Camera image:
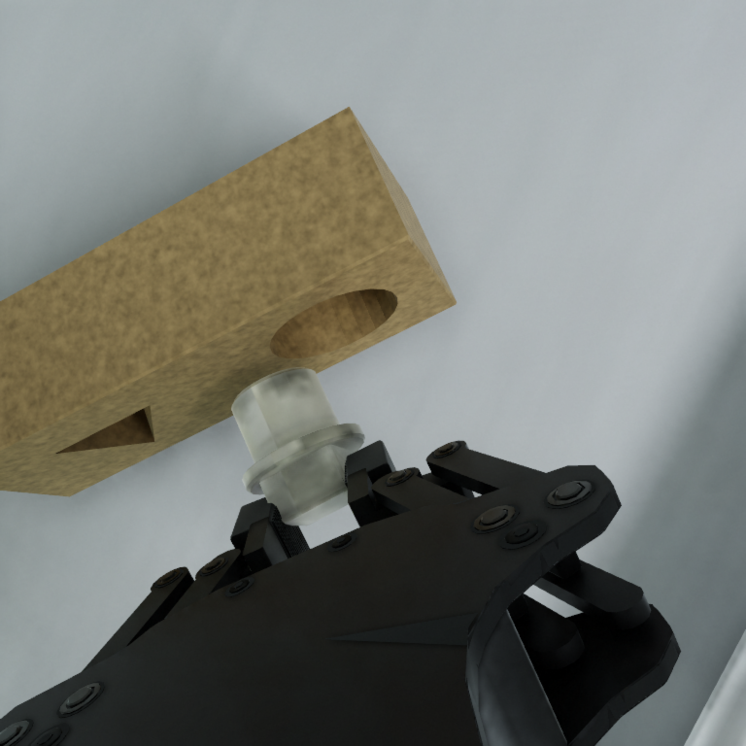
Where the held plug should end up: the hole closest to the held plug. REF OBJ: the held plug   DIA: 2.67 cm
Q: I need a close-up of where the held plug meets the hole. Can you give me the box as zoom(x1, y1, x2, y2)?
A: zoom(130, 220, 580, 670)
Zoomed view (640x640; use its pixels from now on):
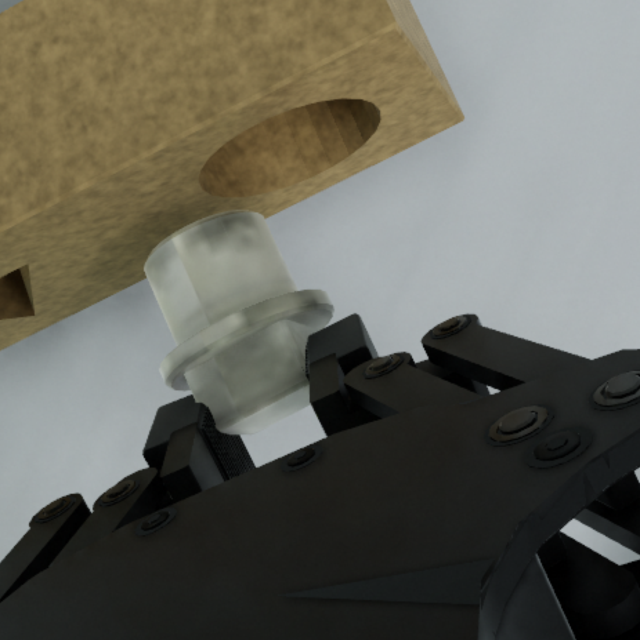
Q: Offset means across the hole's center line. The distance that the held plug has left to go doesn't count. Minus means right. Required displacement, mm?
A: -17.4 mm
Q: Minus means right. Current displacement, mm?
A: 17.4 mm
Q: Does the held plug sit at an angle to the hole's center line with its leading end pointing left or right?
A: left
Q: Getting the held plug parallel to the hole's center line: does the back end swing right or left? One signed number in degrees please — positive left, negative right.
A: +3
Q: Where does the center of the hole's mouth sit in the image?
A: (290, 150)
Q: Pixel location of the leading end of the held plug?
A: (202, 239)
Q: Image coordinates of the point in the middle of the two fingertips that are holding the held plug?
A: (284, 400)
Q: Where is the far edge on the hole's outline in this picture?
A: (299, 182)
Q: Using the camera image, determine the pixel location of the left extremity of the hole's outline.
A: (199, 186)
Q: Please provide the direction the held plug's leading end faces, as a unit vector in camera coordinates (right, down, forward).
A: [-0.43, -0.86, 0.28]
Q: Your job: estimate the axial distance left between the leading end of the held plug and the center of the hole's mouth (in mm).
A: 8.4 mm
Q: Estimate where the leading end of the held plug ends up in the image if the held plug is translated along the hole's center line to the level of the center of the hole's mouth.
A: (184, 190)
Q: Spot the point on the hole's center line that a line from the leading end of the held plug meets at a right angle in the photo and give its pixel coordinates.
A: (310, 198)
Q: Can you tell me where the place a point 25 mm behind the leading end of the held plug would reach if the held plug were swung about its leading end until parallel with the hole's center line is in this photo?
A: (260, 392)
